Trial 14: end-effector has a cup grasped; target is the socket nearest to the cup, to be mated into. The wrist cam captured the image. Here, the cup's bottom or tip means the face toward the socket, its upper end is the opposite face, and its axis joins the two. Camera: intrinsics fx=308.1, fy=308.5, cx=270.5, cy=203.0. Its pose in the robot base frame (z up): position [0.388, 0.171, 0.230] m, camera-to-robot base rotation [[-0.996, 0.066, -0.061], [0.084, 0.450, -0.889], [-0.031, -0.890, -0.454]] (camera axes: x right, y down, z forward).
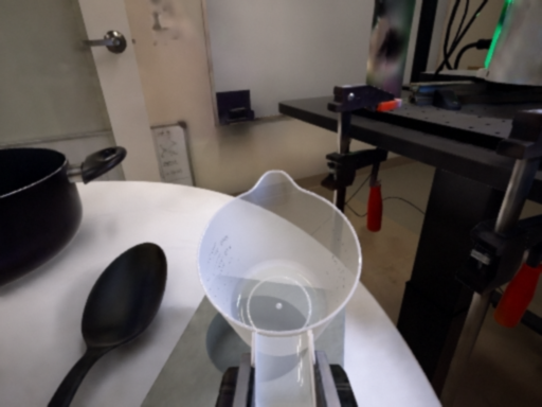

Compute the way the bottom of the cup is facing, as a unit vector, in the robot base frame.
[-0.03, -0.43, -0.90]
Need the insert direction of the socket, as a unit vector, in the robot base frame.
[0.00, 0.00, -1.00]
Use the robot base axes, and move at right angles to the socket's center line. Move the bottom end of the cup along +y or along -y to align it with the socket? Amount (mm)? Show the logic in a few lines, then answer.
Move right ≈ -16.0 mm, along [-1.00, 0.04, 0.00]
Move to the far side ≈ -7.5 mm, along [-0.04, -1.00, 0.00]
y: -16.0 × 0.04 + -7.5 × -1.0 = 6.9 mm
So: 6.9 mm +y
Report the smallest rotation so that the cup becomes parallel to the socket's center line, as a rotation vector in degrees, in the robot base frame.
[26, -2, 0]
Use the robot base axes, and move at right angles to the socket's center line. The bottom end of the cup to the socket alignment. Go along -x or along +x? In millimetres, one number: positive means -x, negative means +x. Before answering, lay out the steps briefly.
Move right ≈ -16.0 mm, along [-1.00, 0.04, 0.00]
Move to the far side ≈ -7.5 mm, along [-0.04, -1.00, 0.00]
x: -16.0 × -1.0 + -7.5 × -0.04 = 16.3 mm
So: -16.3
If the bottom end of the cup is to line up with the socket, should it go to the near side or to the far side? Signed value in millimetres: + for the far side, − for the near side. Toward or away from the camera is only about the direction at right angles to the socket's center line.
-7.5
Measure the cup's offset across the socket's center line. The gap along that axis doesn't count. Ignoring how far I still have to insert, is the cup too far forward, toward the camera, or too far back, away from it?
It's too far back.
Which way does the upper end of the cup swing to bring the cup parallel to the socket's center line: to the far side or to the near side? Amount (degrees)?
26 deg to the far side
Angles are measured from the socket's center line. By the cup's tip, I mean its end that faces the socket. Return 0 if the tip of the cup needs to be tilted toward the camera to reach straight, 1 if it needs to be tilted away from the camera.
0
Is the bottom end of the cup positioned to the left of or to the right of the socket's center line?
Right
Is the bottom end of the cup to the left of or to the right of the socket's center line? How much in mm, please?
16.0 mm right
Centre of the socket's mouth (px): (258, 332)
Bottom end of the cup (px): (279, 306)
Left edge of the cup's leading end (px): (236, 309)
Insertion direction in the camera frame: [0.03, 0.89, 0.45]
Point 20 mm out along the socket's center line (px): (256, 312)
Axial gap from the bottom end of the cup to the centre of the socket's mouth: 16.4 mm
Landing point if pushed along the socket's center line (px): (279, 322)
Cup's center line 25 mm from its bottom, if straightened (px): (278, 279)
